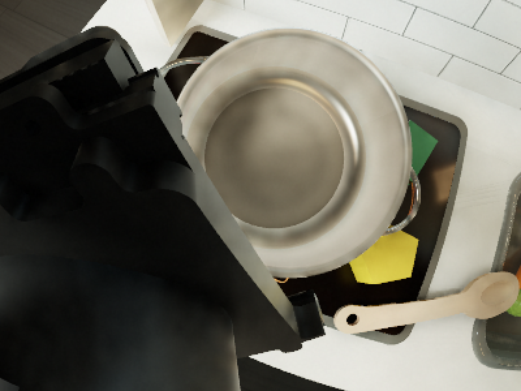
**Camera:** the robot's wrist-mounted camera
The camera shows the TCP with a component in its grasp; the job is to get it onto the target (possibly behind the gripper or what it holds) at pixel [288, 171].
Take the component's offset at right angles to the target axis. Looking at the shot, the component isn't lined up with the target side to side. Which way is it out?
Left

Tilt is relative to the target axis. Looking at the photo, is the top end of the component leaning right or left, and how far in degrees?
Right, 9°

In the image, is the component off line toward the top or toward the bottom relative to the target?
Toward the bottom

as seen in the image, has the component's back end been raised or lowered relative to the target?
it's been lowered.

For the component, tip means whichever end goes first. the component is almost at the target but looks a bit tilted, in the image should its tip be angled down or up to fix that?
its tip should be angled down.

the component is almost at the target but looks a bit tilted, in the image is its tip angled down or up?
its tip is angled up.
